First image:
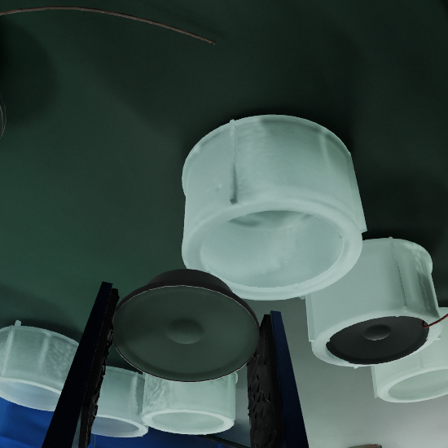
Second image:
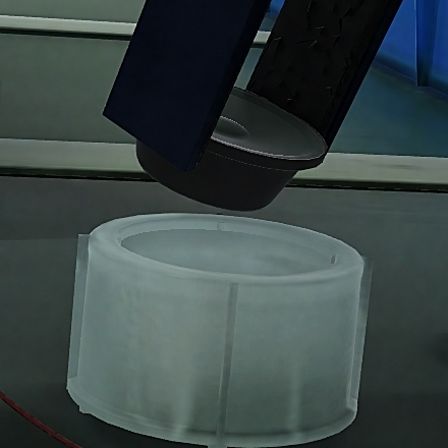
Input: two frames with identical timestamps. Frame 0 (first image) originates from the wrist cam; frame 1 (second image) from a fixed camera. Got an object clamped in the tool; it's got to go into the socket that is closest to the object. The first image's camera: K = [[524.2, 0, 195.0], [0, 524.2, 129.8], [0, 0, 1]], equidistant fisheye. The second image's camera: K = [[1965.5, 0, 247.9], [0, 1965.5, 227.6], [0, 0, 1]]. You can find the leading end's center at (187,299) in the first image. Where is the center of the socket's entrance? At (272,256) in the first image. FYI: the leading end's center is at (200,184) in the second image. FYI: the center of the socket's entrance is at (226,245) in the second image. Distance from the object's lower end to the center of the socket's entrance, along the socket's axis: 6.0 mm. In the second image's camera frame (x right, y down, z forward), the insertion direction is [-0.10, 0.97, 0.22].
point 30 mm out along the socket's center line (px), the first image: (276,334)
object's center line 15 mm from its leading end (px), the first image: (185,329)
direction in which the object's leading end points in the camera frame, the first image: [0.04, -0.44, 0.90]
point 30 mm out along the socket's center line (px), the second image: (239,115)
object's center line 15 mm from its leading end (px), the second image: (221,129)
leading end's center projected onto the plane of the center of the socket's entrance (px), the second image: (198,208)
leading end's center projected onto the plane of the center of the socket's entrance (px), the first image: (188,285)
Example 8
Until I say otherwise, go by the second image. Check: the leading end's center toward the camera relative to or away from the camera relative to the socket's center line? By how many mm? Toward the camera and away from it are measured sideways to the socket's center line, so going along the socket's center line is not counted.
away, 35.2 mm
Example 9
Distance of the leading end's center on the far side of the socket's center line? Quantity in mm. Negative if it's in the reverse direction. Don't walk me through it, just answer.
35.2
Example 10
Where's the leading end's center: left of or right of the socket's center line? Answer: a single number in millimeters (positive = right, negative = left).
-7.5
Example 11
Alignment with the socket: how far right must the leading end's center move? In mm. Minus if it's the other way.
7.5
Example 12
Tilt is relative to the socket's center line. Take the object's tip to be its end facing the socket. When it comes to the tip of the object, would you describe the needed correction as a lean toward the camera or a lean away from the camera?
Toward
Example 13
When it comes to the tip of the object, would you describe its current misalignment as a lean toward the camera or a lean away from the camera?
Away
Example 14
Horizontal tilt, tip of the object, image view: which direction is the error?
Left
